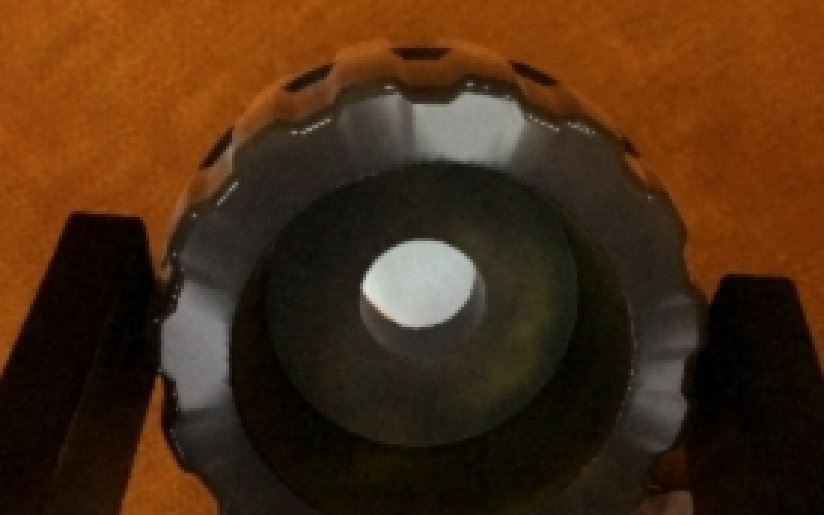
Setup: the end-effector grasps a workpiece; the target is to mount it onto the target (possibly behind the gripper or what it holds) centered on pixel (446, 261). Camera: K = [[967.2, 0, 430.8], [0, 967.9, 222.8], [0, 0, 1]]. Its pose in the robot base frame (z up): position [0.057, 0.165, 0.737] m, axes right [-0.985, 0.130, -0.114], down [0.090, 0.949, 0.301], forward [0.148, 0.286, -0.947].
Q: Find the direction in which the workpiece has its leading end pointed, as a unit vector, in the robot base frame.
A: [0.19, 0.04, -0.98]
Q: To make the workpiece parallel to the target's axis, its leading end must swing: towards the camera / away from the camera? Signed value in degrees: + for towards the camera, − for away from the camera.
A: 6.7
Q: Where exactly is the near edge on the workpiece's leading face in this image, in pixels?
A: [486, 45]
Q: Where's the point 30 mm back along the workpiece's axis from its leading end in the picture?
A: [433, 355]
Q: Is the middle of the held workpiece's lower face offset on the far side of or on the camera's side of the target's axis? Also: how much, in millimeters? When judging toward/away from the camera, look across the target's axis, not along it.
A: camera's side, 0.3 mm
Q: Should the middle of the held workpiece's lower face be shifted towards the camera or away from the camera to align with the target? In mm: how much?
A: away, 0.3 mm
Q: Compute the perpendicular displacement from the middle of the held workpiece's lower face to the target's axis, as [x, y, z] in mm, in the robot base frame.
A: [-3.0, 1.6, 0.0]
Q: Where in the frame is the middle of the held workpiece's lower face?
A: [417, 271]
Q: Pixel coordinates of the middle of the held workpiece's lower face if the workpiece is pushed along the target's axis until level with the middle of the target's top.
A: [424, 251]
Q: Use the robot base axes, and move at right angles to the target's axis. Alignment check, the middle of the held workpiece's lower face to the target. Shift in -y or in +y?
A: +y
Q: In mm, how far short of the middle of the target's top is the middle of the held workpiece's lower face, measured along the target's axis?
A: 7.9 mm
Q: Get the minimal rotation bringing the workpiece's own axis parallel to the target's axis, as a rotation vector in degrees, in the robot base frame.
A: [-2, 11, 0]
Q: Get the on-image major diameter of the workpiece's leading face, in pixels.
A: 462 px
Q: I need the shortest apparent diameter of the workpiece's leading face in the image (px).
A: 441 px
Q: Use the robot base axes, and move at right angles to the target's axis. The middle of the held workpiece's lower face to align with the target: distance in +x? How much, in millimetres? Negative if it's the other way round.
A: -3.0
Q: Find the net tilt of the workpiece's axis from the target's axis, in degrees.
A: 11.2°
